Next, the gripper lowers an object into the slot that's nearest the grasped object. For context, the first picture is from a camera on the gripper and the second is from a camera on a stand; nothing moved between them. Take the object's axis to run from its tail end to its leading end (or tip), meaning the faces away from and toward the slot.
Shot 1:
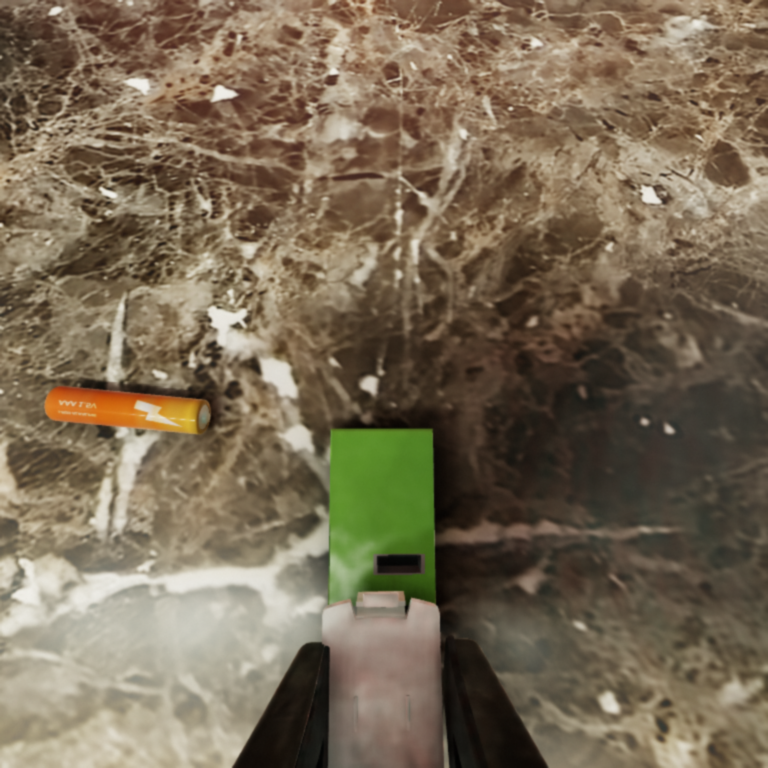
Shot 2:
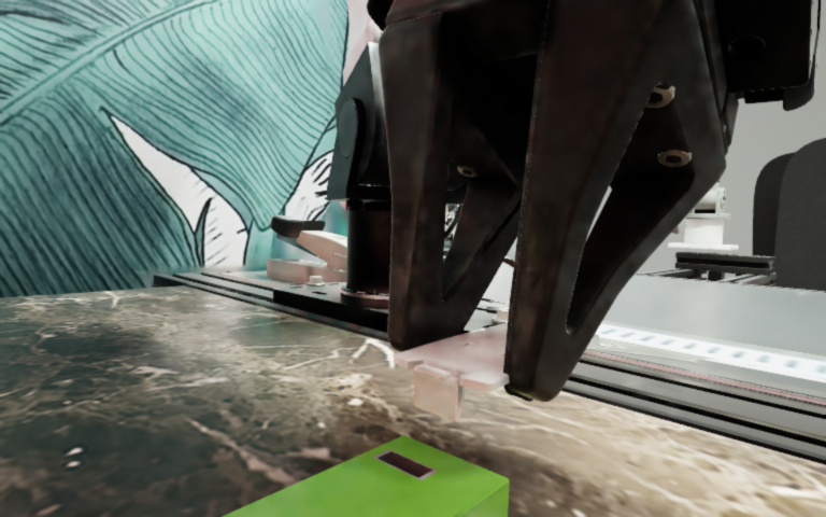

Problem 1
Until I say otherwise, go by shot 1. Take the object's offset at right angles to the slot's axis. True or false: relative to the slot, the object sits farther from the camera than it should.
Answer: True

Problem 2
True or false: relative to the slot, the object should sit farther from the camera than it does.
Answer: False

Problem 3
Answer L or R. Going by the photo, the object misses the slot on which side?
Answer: L

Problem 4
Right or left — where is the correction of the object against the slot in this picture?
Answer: Right

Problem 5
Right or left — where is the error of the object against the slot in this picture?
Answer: Left
